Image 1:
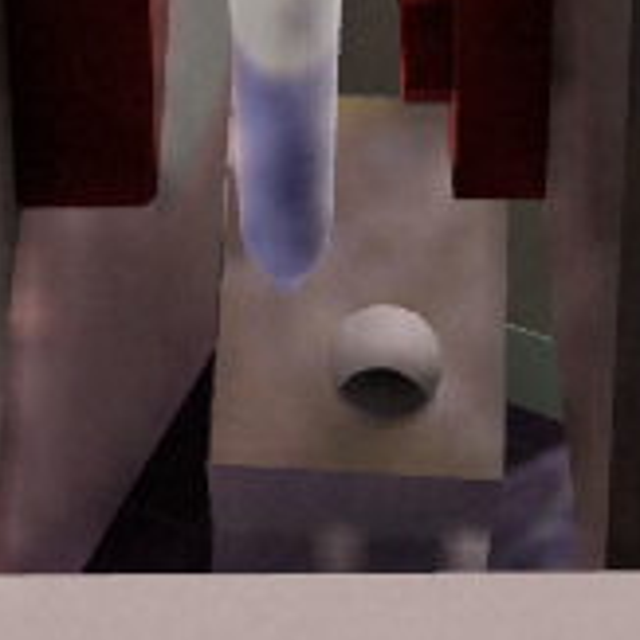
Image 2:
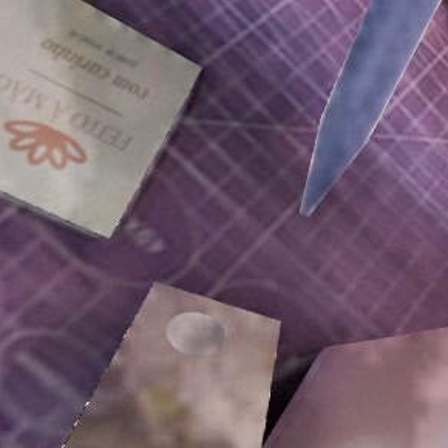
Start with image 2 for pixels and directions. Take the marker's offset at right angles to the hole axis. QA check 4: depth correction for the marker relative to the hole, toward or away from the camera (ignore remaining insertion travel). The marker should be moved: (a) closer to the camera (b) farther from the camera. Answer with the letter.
a

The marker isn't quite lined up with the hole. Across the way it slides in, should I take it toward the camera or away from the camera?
toward

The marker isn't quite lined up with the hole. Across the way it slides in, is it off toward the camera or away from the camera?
away

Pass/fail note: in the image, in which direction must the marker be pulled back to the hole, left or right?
Left
